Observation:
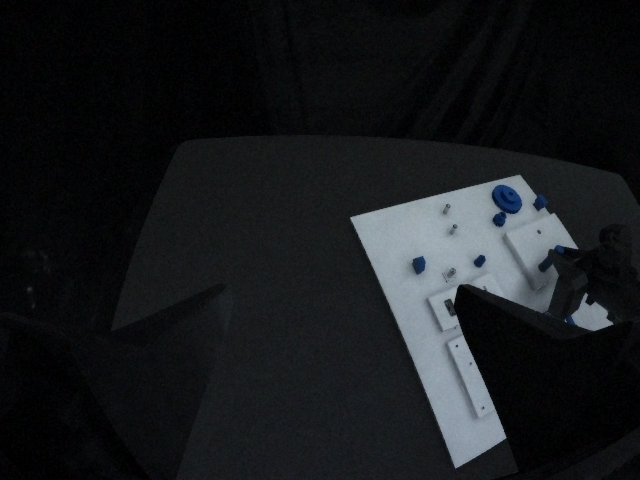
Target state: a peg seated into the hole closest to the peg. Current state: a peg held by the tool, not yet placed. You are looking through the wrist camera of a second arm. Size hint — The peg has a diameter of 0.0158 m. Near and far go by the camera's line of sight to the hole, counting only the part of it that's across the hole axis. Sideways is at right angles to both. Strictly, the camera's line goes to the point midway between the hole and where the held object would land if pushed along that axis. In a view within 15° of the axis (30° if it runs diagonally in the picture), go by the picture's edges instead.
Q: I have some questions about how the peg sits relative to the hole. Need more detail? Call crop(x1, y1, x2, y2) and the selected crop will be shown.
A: crop(500, 210, 600, 310)
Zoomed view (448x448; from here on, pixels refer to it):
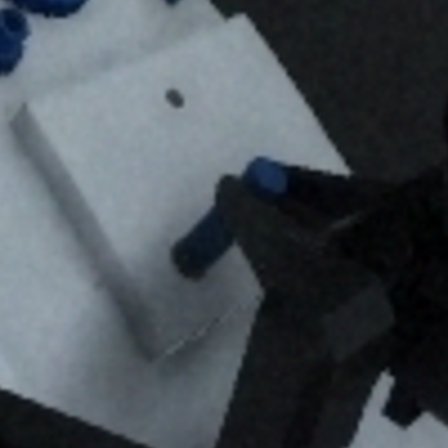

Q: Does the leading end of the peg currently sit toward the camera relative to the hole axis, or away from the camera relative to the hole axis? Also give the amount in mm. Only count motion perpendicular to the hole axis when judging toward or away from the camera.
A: Unclear from this view: probably between 4.0 mm toward and 7.0 mm away. A closer look or another angle would help.

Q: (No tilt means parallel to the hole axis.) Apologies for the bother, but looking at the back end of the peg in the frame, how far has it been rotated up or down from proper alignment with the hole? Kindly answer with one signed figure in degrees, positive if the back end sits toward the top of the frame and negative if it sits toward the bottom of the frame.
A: +4°

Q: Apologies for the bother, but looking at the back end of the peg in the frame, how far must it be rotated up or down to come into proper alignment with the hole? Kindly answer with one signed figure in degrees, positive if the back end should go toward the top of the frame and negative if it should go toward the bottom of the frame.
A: -4°
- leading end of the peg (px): [197, 253]
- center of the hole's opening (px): [189, 259]
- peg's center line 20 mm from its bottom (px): [225, 222]
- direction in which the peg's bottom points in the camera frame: [0.02, 0.59, 0.81]
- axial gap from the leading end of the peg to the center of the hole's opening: 1.8 mm
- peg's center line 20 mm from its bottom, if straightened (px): [227, 226]
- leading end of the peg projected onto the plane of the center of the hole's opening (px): [194, 255]
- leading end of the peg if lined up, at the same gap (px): [192, 256]
